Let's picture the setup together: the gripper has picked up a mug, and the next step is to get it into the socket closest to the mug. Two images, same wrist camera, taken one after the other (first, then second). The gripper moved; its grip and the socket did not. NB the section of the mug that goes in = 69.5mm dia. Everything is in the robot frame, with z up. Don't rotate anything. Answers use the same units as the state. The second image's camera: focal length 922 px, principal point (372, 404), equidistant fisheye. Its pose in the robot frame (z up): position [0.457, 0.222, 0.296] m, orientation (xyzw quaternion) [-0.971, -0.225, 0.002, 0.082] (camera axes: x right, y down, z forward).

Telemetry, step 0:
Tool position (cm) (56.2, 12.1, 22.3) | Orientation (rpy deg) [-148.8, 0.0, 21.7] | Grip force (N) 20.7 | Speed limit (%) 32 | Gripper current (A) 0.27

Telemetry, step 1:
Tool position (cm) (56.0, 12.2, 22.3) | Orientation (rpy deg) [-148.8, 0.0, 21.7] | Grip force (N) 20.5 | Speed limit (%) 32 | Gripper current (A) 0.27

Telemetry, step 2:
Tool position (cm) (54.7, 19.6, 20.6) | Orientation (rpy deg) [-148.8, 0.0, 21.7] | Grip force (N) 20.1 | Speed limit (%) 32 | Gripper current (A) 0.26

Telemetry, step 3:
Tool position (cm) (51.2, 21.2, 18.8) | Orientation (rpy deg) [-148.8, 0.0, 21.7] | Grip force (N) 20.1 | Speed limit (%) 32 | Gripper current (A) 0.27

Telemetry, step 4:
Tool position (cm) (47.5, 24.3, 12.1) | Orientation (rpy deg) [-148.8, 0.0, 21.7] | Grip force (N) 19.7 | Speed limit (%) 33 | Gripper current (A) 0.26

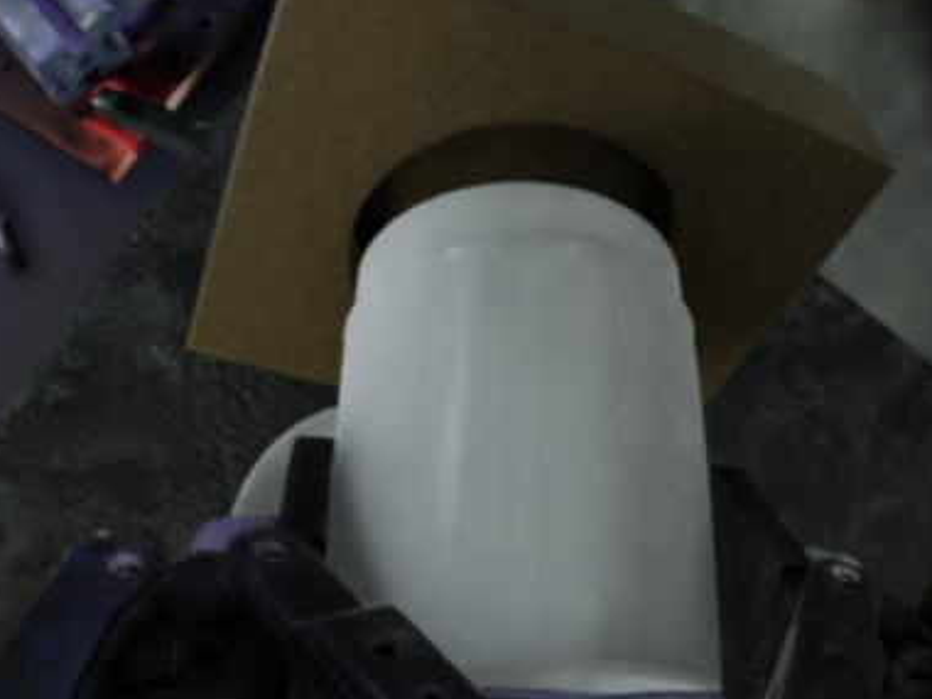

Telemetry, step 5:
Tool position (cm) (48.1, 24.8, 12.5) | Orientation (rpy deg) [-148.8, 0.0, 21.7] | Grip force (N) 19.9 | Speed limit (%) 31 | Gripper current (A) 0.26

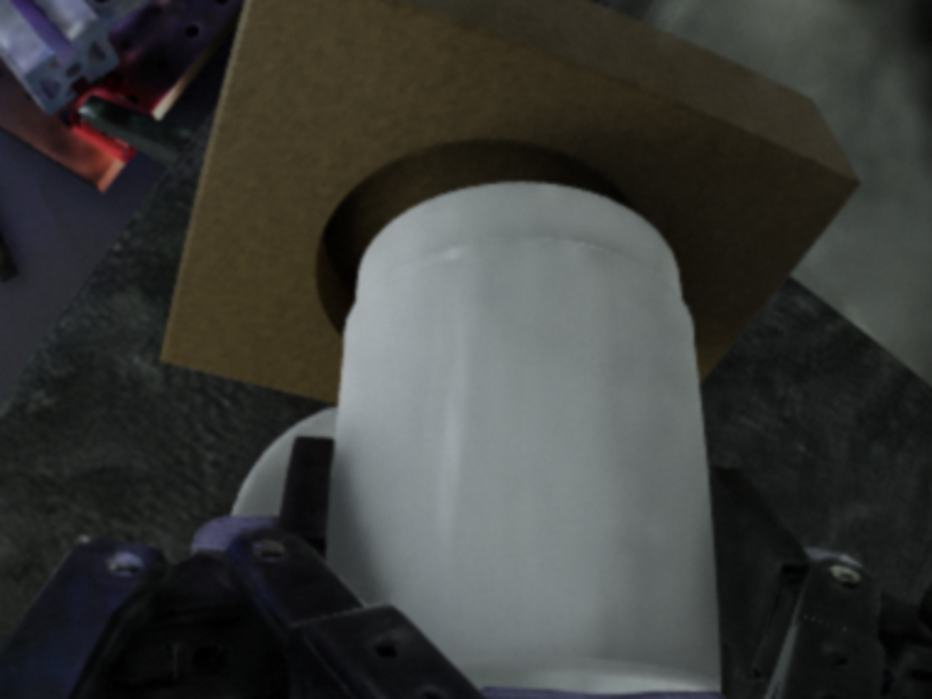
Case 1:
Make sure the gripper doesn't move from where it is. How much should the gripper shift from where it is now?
(0.0, 0.0, 0.0)
